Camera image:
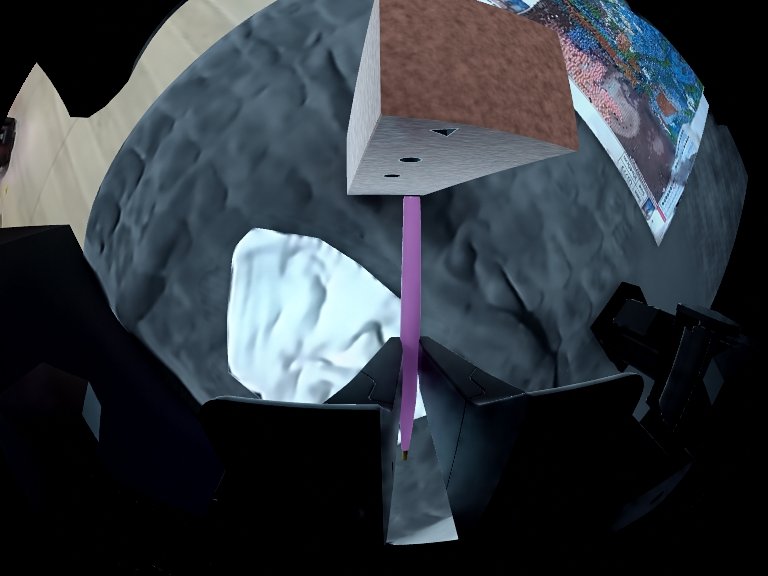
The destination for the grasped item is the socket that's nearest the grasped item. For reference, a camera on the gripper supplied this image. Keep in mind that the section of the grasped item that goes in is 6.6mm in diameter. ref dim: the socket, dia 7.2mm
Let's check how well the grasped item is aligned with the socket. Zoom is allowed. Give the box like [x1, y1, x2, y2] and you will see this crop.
[320, 120, 470, 270]
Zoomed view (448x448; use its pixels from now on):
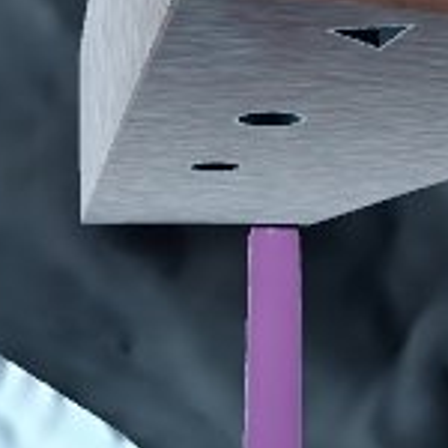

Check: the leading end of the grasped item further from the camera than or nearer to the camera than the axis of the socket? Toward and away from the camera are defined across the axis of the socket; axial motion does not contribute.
Nearer

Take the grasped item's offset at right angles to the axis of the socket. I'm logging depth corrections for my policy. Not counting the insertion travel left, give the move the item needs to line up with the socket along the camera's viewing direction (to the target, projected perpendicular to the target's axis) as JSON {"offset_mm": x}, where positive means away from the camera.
{"offset_mm": 3.3}

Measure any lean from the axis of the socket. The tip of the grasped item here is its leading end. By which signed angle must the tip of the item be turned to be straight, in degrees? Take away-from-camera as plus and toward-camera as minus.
+6°

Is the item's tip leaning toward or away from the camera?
It's leaning toward the camera.

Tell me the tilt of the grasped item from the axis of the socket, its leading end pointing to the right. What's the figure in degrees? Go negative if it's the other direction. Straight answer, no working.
1

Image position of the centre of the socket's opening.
(269, 119)

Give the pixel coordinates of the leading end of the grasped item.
(274, 228)

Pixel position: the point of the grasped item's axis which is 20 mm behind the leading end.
(273, 409)

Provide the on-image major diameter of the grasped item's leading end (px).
51 px

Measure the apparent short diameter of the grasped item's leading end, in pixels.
1 px

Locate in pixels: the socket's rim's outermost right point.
(302, 119)

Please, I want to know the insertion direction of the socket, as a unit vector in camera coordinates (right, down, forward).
[-0.01, -0.98, -0.21]

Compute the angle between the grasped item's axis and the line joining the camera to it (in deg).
90°

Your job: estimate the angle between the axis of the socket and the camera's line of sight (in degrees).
77°

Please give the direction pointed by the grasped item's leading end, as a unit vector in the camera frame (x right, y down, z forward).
[-0.01, -0.95, -0.31]

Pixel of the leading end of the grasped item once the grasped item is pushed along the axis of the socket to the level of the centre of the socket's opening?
(272, 112)

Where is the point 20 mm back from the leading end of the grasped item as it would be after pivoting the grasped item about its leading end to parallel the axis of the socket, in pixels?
(275, 412)
